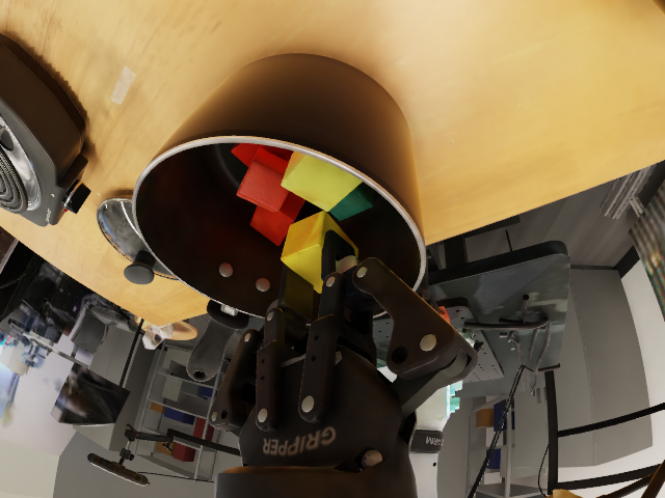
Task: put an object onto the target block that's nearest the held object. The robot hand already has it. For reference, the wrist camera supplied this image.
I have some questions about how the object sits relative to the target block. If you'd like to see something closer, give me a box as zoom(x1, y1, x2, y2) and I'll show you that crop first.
zoom(250, 130, 430, 310)
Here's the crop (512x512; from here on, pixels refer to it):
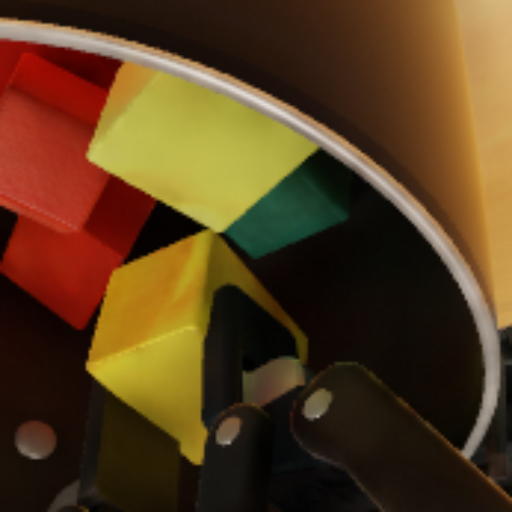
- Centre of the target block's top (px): [263, 205]
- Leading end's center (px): [212, 304]
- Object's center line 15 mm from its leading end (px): [204, 354]
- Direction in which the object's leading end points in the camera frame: [0.10, -0.74, 0.66]
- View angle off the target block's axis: 46°
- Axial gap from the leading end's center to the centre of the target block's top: 32.0 mm
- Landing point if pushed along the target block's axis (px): [230, 205]
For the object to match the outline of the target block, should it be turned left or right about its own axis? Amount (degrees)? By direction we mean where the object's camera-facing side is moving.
5° left
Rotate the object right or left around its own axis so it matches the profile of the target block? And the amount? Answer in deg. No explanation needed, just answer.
5° left
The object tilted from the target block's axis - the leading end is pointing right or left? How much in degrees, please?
1° left
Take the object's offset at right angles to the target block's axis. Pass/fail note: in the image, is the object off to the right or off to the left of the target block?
Off to the left
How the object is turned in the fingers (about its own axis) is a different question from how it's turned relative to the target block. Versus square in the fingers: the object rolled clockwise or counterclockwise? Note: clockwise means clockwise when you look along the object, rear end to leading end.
Clockwise
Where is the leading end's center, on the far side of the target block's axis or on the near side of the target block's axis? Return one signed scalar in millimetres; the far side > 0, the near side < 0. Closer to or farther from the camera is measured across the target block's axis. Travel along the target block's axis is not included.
2.2
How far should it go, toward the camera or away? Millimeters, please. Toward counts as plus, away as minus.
+2.2 mm
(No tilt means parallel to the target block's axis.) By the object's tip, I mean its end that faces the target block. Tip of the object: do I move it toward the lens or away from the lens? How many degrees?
Toward the lens, 6°
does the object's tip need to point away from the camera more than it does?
no
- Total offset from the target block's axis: 8.3 mm
